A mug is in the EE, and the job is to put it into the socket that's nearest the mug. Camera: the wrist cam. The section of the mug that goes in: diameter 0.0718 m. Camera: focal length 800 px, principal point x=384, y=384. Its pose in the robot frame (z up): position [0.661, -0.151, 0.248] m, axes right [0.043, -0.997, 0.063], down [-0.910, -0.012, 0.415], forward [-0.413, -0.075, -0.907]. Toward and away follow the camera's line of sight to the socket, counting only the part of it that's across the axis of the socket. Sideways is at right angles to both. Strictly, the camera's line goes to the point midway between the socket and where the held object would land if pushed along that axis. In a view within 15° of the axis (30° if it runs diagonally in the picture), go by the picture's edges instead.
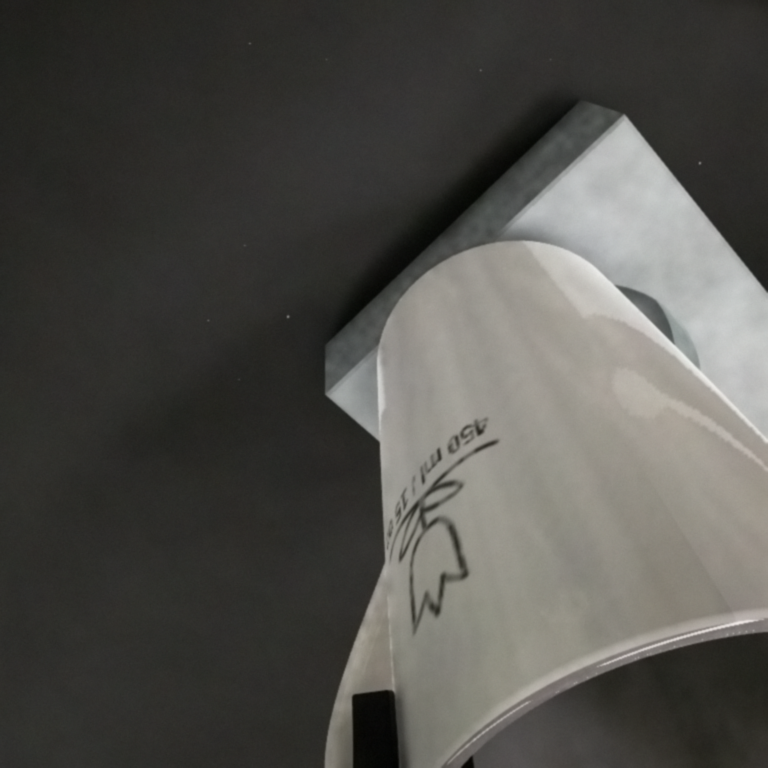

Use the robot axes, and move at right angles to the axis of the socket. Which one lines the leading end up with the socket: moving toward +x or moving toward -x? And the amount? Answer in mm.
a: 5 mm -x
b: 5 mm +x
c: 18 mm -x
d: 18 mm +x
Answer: c
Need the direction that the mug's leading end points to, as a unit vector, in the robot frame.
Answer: [0.16, 0.05, -0.99]
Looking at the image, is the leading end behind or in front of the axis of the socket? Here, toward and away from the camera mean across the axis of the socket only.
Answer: in front
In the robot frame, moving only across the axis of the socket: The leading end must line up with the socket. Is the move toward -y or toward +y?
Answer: -y
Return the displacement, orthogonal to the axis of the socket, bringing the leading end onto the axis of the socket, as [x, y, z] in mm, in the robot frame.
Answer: [-17.8, -26.6, 0.0]
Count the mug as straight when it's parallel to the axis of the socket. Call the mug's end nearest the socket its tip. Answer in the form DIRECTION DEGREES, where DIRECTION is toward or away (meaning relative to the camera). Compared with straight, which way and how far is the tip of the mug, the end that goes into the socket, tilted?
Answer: toward 9.1
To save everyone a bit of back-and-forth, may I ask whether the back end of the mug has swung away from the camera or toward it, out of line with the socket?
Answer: Away
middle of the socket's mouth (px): x=578, y=402
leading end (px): x=500, y=353
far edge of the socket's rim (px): x=629, y=490
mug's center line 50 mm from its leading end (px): x=550, y=469
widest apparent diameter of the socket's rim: 253 px
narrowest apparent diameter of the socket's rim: 214 px
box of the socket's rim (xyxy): [455, 283, 700, 506]
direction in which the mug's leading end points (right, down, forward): [-0.11, -0.55, 0.83]
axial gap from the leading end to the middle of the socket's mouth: 6 mm
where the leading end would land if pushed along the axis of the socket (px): x=495, y=345
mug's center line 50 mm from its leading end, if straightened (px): x=544, y=439
